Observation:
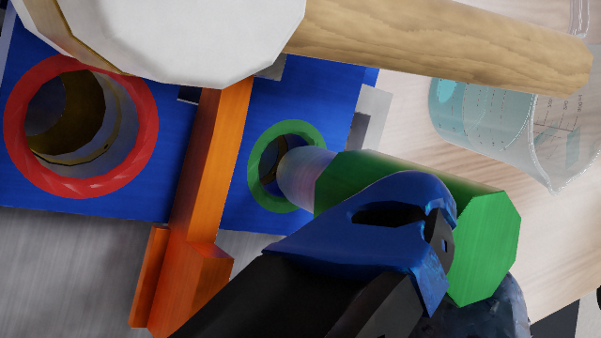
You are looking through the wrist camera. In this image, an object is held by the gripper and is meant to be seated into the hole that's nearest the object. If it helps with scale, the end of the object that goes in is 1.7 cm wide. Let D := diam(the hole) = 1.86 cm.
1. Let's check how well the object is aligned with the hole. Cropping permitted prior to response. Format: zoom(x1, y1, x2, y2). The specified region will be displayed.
zoom(240, 110, 380, 250)
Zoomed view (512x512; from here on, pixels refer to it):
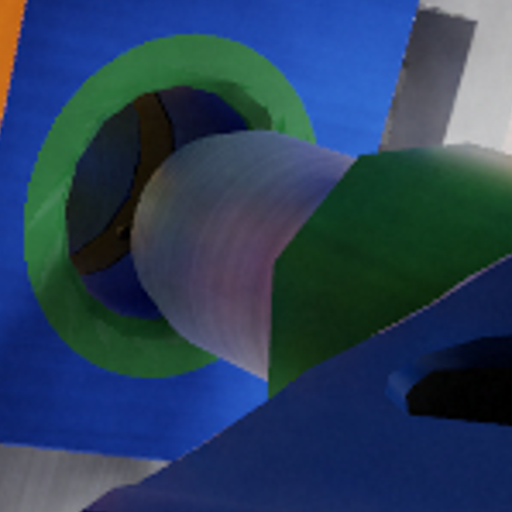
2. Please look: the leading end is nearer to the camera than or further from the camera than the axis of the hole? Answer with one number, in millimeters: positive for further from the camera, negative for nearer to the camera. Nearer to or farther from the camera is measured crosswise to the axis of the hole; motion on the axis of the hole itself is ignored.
1.6
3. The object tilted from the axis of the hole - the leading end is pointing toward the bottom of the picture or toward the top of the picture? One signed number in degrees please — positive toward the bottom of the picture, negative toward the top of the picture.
0
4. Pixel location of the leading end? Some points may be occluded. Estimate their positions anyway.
(210, 226)
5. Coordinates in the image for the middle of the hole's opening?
(178, 209)
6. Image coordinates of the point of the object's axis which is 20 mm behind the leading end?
(370, 294)
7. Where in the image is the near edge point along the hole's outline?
(76, 167)
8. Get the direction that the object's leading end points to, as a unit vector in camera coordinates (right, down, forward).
[-0.55, -0.23, 0.80]
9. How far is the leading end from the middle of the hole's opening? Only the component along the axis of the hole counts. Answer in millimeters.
2.5 mm
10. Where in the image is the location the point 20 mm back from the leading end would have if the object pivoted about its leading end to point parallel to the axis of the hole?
(373, 293)
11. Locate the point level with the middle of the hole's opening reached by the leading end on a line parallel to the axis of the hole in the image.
(192, 219)
